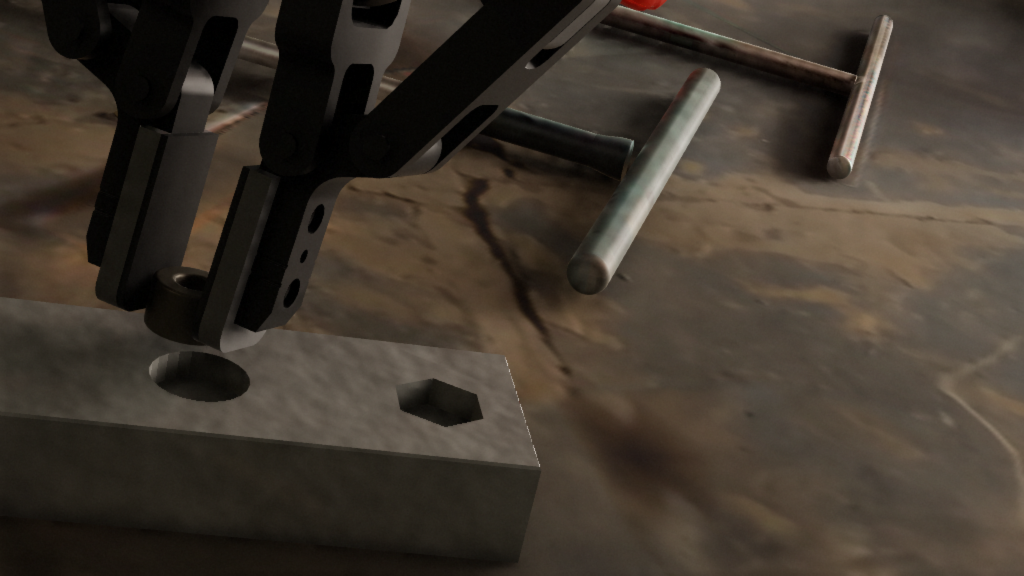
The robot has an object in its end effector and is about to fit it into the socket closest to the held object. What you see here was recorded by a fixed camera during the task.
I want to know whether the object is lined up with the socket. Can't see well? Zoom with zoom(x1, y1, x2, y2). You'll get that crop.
zoom(10, 190, 290, 470)
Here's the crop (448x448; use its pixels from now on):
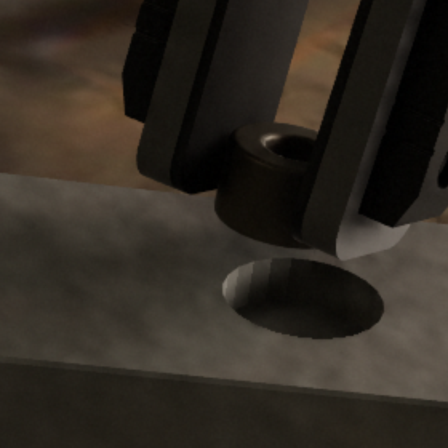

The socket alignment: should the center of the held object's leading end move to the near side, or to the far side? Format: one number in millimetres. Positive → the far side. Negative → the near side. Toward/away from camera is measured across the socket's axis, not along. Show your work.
Bottom at (278, 222), socket at (303, 297)
Gap along the axis ≈ 4.4 mm
Pushed straight in, it lands at (273, 252)
Its miss has a component of 40.2 px to the far side
Scale that way ≈ 3.71 px/mm
Offset = 40.2 / 3.71 = 10.8 mm
Answer: -10.8

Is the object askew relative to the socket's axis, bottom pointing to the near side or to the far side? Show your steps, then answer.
Bottom at (278, 222)
10 mm back along its center line: (294, 151)
If it were straight, that would be at (289, 153)
The difference has a component of 3.1 px to the far side
At about 3.46 px/mm, that's 3.1 / 3.46 = 0.9 mm
Its tail end leans asin(0.9 / 10) = 5° that way, so its bottom points to the near side
Answer: near side

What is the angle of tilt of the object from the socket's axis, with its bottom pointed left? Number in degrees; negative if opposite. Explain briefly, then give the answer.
Bottom at (278, 222)
10 mm back along its center line: (294, 151)
If it were straight, that would be at (289, 153)
The difference has a component of 5.3 px right
At about 7.91 px/mm, that's 5.3 / 7.91 = 0.7 mm
Its tail end leans asin(0.7 / 10) = 4° that way, so its bottom points left
Answer: +4

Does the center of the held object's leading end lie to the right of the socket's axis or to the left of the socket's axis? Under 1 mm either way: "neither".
left

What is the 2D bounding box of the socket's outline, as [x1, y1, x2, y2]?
[222, 258, 384, 338]

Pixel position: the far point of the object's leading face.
(282, 198)

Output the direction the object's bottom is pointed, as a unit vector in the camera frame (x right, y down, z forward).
[-0.27, 0.91, 0.32]

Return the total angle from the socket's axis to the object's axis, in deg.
6°
